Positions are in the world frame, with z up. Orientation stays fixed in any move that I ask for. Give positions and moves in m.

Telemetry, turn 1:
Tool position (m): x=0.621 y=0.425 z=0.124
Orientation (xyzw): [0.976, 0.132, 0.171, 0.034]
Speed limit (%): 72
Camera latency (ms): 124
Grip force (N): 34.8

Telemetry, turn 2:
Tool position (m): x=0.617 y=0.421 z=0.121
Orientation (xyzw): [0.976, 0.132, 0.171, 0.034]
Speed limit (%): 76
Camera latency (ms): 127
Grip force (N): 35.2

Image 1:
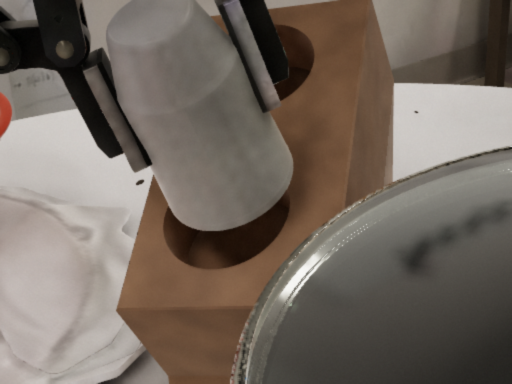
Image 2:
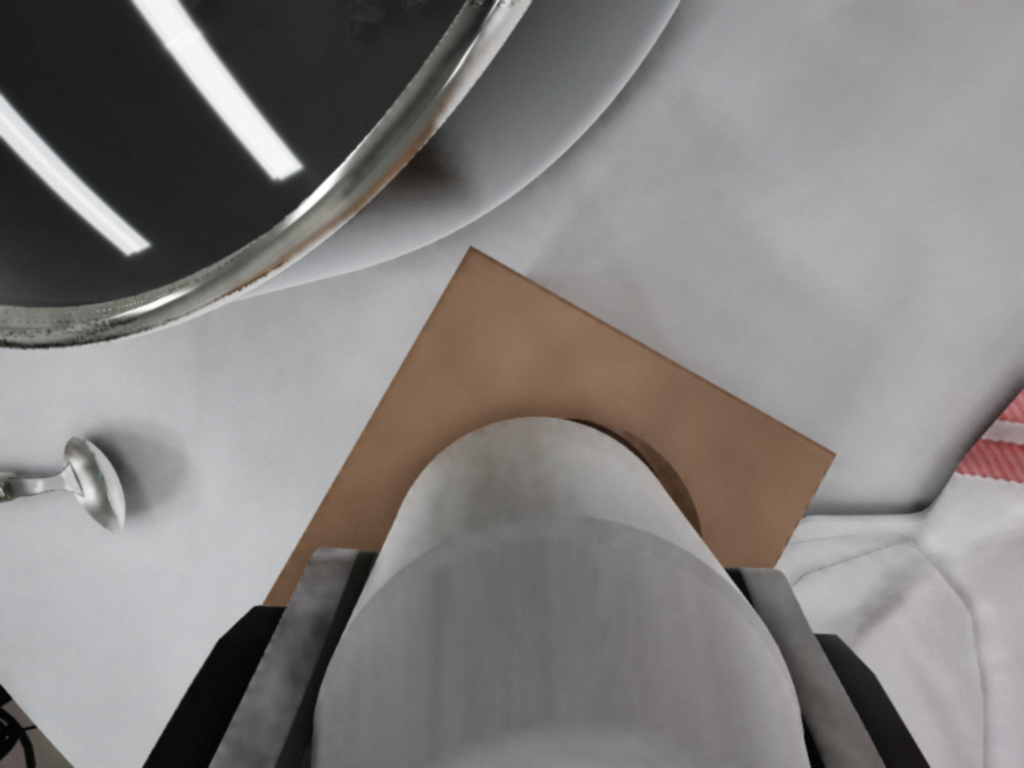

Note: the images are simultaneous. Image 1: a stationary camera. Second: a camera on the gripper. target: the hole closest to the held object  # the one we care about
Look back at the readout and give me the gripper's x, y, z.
x=0.617 y=0.421 z=0.121
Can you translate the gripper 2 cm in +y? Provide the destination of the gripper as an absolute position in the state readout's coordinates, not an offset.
x=0.617 y=0.441 z=0.121
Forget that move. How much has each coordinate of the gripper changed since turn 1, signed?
x=-0.004 y=-0.004 z=-0.003
